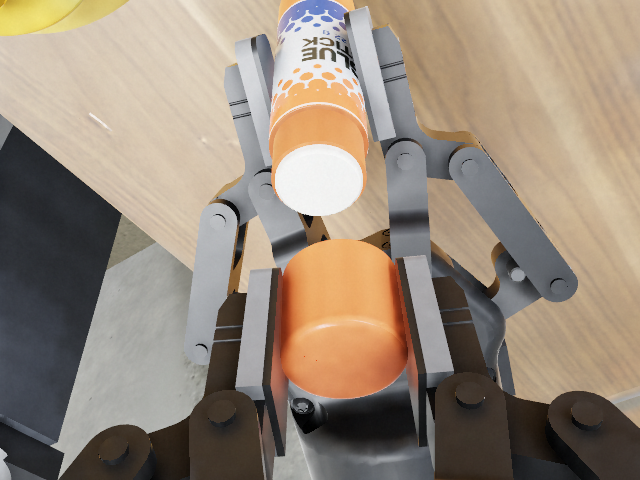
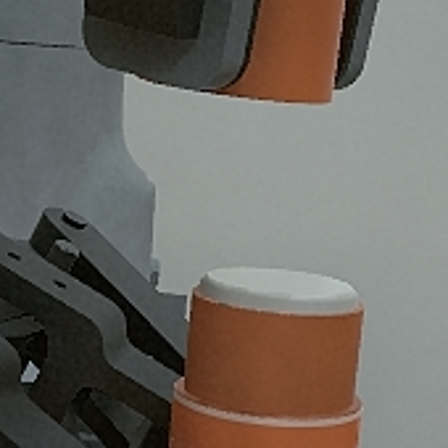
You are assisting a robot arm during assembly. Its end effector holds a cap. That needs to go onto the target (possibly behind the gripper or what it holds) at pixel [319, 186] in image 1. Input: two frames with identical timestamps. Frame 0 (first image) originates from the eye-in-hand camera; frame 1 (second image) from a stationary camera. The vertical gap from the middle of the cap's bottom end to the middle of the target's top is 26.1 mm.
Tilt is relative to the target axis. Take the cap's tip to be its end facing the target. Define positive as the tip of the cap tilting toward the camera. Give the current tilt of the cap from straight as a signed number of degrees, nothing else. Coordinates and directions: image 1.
-3
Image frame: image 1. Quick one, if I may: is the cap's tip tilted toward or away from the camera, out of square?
Away
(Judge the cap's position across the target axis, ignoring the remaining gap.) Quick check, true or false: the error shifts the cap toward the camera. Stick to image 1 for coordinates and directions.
False
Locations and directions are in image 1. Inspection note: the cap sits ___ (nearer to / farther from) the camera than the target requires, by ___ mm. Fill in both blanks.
Farther from, 8 mm
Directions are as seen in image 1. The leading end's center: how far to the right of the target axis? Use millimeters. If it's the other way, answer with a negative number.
4
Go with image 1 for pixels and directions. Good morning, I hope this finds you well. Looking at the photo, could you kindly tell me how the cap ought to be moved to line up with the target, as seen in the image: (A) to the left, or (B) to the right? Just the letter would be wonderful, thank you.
A
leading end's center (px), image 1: (339, 281)
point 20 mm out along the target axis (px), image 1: (321, 240)
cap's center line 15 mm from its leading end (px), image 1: (342, 329)
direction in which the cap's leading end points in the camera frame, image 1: [-0.02, -0.66, 0.75]
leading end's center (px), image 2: (233, 89)
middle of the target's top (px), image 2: (279, 280)
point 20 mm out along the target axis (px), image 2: (292, 139)
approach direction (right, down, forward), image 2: [-0.09, 0.97, 0.21]
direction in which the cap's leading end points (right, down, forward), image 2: [-0.13, 0.96, 0.24]
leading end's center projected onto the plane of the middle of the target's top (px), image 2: (218, 273)
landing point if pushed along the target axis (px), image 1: (336, 208)
